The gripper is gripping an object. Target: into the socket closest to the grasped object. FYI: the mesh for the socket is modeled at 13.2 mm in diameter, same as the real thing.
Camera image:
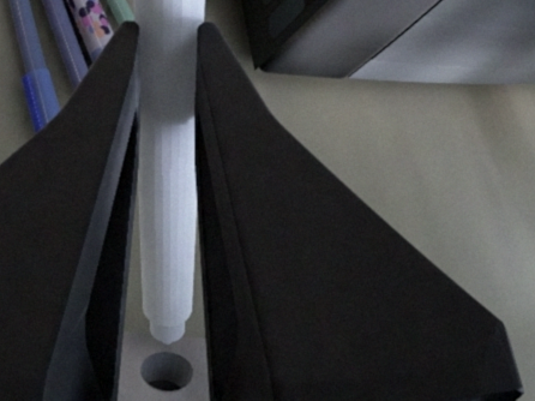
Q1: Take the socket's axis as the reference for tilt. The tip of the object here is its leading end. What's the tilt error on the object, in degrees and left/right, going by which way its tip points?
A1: 4° right
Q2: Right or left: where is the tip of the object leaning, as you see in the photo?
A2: right
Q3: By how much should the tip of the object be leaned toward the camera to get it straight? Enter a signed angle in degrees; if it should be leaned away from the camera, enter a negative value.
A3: 6°
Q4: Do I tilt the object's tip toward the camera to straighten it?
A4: Yes.
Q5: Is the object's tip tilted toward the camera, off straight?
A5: No.
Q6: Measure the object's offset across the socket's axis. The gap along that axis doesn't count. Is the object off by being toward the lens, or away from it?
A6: Away from the lens, 9 mm.
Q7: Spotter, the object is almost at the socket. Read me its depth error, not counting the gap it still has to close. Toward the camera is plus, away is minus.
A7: -9 mm
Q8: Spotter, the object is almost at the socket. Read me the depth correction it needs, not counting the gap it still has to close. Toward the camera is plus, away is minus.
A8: +9 mm
